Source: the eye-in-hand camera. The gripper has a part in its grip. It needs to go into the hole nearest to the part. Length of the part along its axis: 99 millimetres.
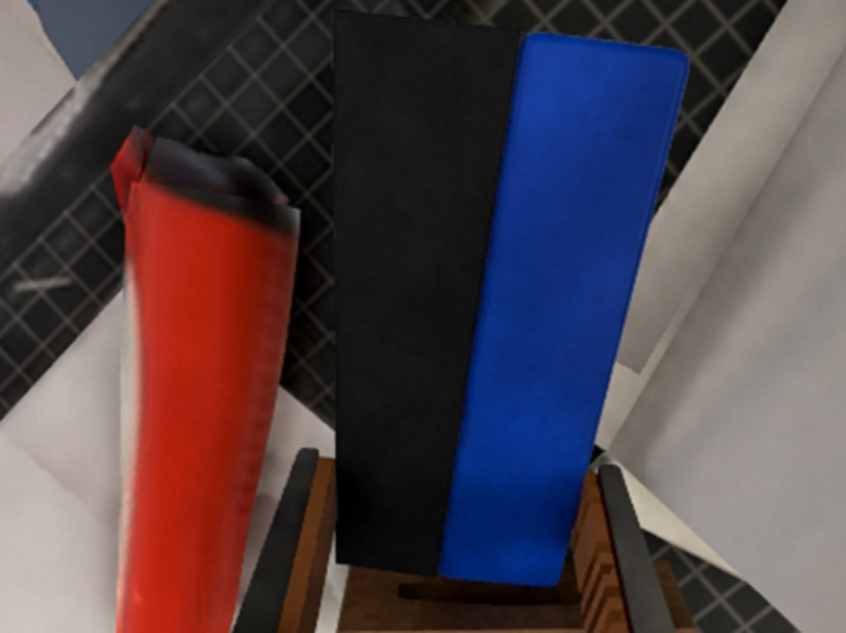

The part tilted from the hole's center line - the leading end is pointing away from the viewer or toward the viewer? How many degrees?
0°
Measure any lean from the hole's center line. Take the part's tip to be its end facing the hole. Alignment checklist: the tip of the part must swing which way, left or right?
right
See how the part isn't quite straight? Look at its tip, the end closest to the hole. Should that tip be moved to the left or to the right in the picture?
Right
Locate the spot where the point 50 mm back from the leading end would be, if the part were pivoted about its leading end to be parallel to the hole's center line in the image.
[430, 357]
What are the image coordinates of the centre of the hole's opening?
[510, 593]
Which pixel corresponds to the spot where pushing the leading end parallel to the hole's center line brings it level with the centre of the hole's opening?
[445, 589]
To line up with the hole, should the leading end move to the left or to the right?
Right
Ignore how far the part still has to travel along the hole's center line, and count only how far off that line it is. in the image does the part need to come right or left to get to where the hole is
right
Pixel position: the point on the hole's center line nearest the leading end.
[510, 576]
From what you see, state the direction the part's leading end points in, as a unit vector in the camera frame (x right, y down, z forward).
[-0.09, 0.87, 0.49]
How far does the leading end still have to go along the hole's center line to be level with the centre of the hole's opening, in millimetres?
4.7 mm
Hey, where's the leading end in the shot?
[444, 573]
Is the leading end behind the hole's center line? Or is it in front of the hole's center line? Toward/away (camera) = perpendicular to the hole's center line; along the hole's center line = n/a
Behind
